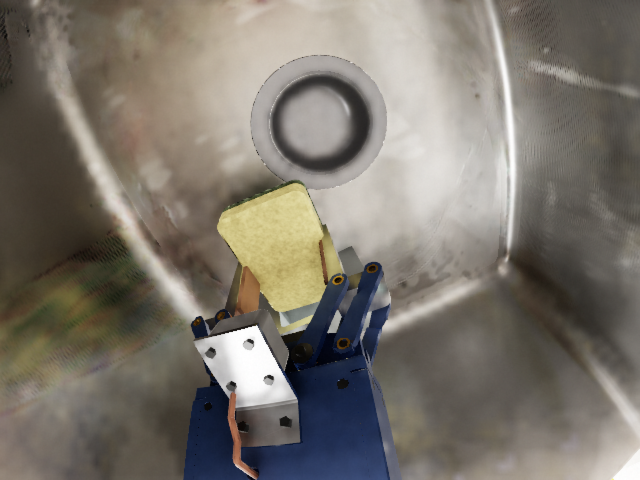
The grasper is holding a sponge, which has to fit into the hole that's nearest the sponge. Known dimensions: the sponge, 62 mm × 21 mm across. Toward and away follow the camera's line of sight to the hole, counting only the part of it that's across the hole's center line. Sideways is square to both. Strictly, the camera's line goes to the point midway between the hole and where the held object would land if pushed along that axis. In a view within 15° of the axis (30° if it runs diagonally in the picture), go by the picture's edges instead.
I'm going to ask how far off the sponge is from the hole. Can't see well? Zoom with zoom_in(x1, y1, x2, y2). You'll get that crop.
zoom_in(210, 170, 400, 360)
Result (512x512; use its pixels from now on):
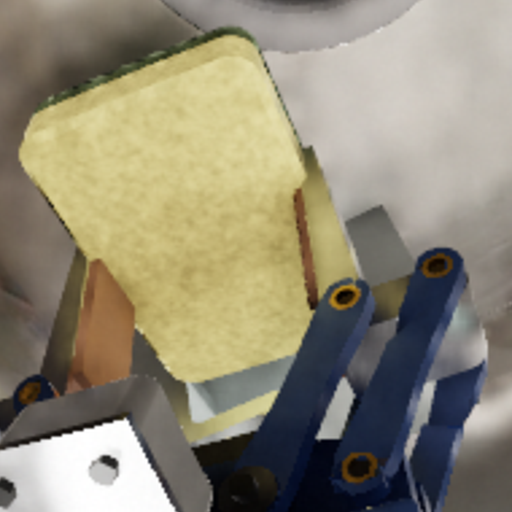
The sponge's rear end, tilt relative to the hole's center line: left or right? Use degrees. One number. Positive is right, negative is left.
1
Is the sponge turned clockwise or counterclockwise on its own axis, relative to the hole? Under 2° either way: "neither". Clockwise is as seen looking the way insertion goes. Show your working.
Across its leading end, its midline runs from [188, 364] to [360, 310]
Matched to the hole, that would run from [189, 373] to [357, 302]
So it's rolled about 8° clockwise
So: clockwise
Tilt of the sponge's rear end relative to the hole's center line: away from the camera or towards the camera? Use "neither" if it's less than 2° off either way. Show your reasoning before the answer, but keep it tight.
If it were straight, the sponge would be seen about 50° from end-on
It's seen about 46° from end-on
Its rear end leans 50 - 46 = 4° towards the camera, so its leading end points away from the camera
So: towards
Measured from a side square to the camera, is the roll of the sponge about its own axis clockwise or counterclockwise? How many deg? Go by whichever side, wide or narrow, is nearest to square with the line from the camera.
clockwise, 18°
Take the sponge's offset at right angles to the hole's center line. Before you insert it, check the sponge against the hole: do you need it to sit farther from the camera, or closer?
Closer
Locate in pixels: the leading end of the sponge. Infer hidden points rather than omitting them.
[272, 338]
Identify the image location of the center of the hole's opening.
[282, 357]
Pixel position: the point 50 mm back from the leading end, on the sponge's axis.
[204, 221]
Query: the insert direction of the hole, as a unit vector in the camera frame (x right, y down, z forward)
[0.38, 0.76, 0.52]
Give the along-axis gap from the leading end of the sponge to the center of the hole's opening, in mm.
3.3 mm
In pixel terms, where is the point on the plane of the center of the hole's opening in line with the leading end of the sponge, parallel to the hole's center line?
[277, 345]
